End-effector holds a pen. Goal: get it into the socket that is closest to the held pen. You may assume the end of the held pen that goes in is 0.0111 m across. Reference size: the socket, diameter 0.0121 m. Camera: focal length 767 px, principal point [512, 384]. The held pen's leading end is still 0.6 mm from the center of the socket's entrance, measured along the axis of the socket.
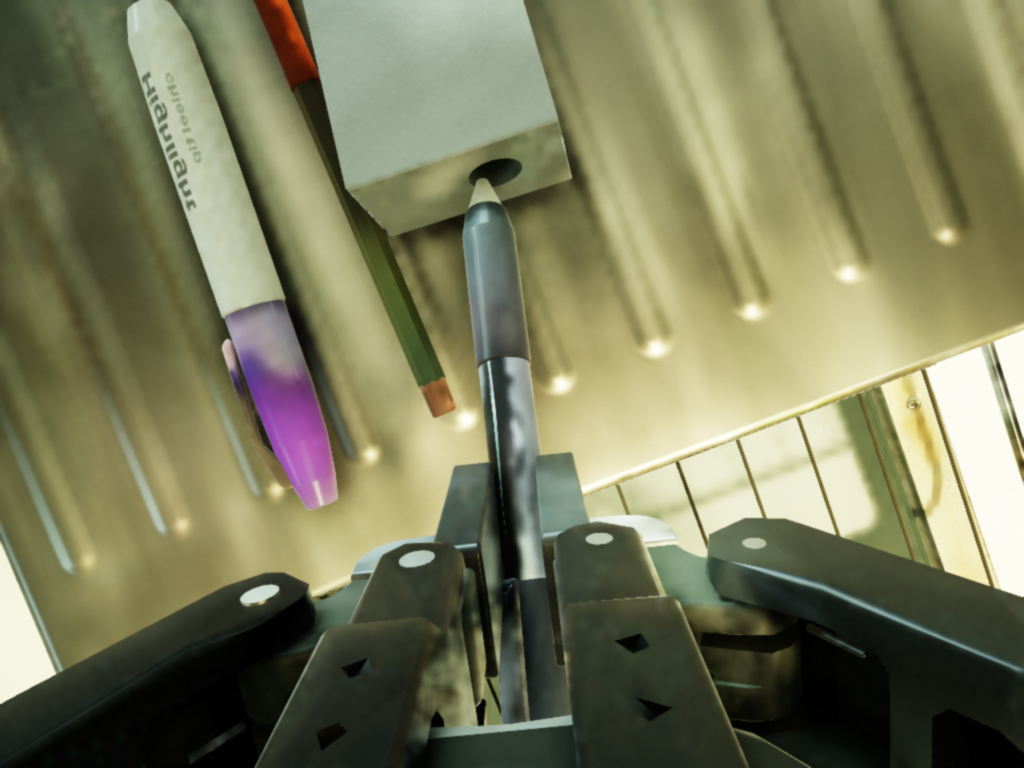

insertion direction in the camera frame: [-0.25, -0.95, 0.20]
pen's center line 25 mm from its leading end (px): [494, 282]
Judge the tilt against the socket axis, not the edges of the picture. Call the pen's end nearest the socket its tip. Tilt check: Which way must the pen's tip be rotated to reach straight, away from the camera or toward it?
The tip must be rotated 9° toward the camera.
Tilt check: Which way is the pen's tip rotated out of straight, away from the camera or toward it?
The tip is rotated 9° away from the camera.
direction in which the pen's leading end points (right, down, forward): [-0.11, -0.93, 0.34]
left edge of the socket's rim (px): [468, 181]
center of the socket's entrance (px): [495, 173]
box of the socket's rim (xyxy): [468, 158, 522, 187]
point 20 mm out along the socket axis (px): [518, 257]
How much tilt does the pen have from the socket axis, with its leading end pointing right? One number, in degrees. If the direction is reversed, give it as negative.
7
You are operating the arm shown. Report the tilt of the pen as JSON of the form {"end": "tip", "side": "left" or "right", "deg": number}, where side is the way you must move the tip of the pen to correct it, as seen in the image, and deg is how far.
{"end": "tip", "side": "left", "deg": 7}
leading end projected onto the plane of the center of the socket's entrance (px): [481, 178]
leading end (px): [482, 180]
